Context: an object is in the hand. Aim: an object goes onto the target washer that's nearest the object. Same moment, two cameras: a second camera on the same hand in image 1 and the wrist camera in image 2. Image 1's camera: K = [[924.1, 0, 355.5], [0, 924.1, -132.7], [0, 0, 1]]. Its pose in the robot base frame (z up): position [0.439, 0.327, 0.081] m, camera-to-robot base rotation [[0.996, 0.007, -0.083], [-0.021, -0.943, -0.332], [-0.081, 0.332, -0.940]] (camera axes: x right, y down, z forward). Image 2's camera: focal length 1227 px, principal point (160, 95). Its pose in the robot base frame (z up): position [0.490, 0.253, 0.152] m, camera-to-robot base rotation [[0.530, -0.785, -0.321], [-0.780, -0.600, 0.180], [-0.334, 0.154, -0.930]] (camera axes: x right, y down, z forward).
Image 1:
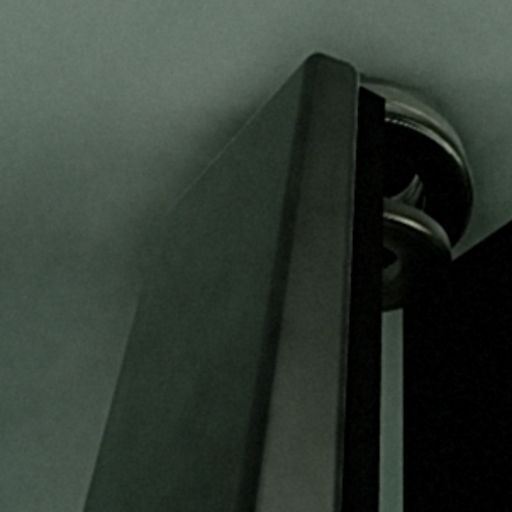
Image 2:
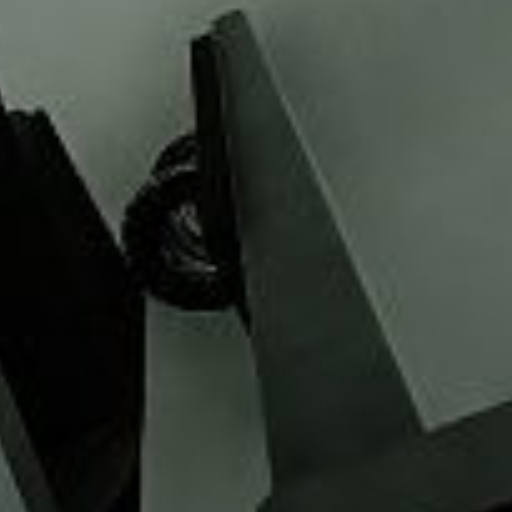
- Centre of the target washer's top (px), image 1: (371, 199)
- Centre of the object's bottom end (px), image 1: (343, 247)
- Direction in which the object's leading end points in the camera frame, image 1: [0.03, -0.65, 0.76]
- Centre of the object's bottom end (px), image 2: (201, 234)
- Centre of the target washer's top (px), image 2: (218, 205)
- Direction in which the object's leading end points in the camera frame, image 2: [0.01, -0.33, 0.94]
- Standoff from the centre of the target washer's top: 5.4 mm
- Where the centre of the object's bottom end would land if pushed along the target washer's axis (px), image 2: (214, 223)
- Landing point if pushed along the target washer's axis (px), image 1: (348, 207)
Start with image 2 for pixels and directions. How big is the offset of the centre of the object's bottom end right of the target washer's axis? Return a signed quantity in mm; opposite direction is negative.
-0.4
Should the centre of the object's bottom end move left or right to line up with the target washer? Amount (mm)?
Right, 0.4 mm
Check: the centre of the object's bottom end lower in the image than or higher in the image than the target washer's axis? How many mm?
Lower, 2.4 mm
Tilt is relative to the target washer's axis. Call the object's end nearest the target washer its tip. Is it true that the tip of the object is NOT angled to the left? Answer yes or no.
no
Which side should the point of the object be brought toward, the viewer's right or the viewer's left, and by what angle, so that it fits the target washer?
The viewer's right, 18.7°
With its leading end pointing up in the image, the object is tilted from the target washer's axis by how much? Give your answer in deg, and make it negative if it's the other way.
9.7
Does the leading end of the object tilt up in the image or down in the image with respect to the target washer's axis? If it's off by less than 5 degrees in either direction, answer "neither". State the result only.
Up
